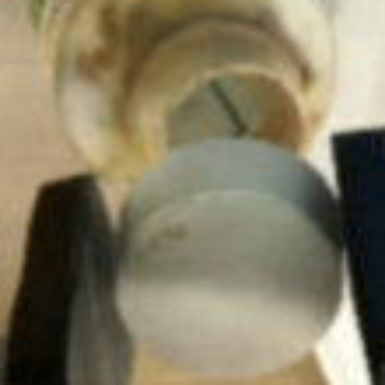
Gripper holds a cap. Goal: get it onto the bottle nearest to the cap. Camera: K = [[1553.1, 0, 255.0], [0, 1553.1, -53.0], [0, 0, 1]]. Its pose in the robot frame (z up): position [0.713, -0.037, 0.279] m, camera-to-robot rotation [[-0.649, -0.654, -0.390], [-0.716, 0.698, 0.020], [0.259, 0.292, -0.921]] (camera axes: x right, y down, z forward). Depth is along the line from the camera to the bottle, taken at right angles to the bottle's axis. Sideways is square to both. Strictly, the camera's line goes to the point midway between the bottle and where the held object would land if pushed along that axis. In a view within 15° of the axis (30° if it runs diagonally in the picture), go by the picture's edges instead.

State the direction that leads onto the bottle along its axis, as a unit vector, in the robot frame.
[0.00, 0.00, -1.00]
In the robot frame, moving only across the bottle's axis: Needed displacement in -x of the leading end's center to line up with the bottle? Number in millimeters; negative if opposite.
3
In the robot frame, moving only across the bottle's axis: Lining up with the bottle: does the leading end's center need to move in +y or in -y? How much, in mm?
6 mm -y
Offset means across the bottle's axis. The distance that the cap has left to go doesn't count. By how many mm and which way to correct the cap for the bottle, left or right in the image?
7 mm right
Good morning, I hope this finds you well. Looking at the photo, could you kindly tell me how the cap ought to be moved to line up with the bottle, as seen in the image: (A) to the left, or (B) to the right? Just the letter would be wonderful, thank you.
B
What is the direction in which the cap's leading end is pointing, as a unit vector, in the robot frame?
[-0.04, -0.28, -0.96]
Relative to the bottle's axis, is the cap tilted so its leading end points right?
Yes
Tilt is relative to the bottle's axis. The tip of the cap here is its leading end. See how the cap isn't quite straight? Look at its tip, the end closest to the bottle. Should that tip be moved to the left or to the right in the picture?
Left
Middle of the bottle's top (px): [236, 137]
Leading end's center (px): [229, 231]
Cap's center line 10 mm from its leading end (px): [230, 284]
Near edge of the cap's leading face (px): [178, 145]
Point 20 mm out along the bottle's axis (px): [276, 203]
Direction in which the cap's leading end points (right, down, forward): [-0.02, -0.45, 0.90]
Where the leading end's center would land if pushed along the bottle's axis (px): [189, 156]
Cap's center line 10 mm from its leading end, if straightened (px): [251, 271]
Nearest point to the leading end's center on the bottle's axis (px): [280, 210]
